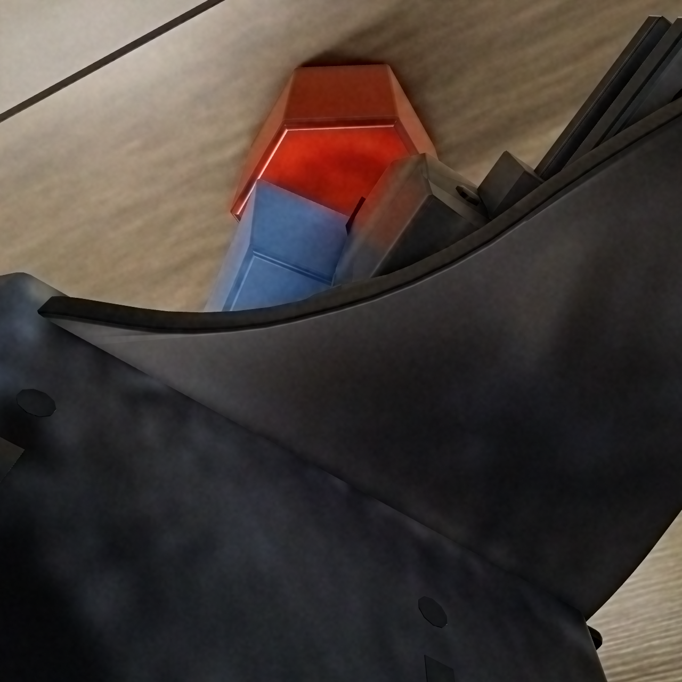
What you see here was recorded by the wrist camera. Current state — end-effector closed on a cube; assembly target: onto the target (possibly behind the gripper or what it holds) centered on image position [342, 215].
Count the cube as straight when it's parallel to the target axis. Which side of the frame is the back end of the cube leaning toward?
Right
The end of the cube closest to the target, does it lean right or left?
It leans left.
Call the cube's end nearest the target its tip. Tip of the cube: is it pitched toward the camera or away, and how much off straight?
Away, 6°
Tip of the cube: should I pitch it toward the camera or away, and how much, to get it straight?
Toward, 6°
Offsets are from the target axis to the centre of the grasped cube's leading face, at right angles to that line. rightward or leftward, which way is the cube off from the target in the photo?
leftward
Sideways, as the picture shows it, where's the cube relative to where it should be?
Too far left
